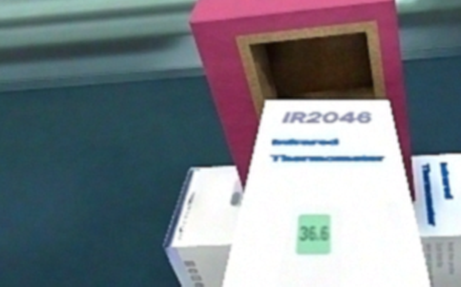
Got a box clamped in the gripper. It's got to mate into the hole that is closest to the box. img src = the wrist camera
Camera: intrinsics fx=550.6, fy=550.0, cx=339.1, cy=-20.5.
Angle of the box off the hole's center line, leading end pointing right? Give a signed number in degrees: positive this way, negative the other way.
-1
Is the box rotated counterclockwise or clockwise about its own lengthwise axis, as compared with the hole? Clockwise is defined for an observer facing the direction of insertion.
clockwise
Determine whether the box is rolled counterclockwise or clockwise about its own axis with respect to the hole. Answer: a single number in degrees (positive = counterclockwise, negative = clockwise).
-8
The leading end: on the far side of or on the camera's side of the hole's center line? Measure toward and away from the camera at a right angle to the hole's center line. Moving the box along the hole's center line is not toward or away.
far side
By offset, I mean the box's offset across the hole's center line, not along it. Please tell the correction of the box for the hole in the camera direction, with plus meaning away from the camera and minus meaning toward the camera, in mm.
-13.5 mm
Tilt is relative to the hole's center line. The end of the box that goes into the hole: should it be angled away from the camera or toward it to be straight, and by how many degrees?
Toward the camera, 14°
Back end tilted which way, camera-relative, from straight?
Toward the camera.
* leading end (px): (327, 152)
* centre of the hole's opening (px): (316, 83)
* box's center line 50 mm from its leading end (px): (326, 244)
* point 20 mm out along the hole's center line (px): (314, 117)
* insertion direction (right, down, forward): [0.00, -0.49, 0.87]
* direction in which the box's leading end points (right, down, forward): [-0.02, -0.26, 0.96]
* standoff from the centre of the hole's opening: 25.4 mm
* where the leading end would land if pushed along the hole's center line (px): (328, 108)
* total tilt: 14 degrees
